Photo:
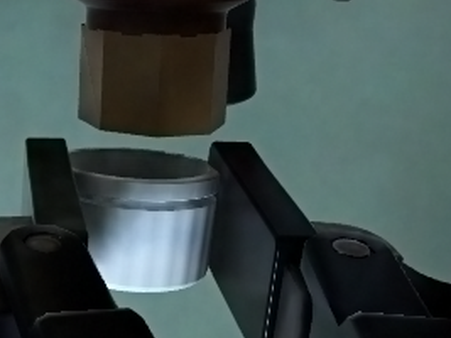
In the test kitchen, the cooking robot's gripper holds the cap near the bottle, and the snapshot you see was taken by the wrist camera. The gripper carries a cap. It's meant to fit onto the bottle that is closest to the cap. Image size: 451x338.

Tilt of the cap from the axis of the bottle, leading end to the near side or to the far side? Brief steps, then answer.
Leading end at (134, 162)
10 mm back along its center line: (131, 217)
If it were straight, that would be at (132, 216)
The difference has a component of 1.0 px to the near side
At about 1.73 px/mm, that's 1.0 / 1.73 = 0.6 mm
Its tail end leans asin(0.6 / 10) = 3° that way, so its leading end points to the far side
=> far side

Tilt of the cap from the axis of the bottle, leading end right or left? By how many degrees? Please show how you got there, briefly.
Leading end at (134, 162)
10 mm back along its center line: (131, 217)
If it were straight, that would be at (132, 216)
The difference has a component of 0.8 px left
At about 5.65 px/mm, that's 0.8 / 5.65 = 0.1 mm
Its tail end leans asin(0.1 / 10) = 1° that way, so its leading end points right
=> right, 1°

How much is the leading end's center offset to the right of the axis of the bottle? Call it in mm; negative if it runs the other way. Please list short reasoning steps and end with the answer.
Leading end at (134, 162), bottle at (150, 120)
Gap along the axis ≈ 8.7 mm
Pushed straight on, it lands at (136, 115)
Its miss has a component of 14.3 px left
Scale that way ≈ 5.84 px/mm
Offset = 14.3 / 5.84 = 2.4 mm
=> -2.4
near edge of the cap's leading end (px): (133, 180)
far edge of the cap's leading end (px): (135, 147)
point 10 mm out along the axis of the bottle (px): (148, 177)
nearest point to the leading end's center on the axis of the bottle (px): (148, 169)
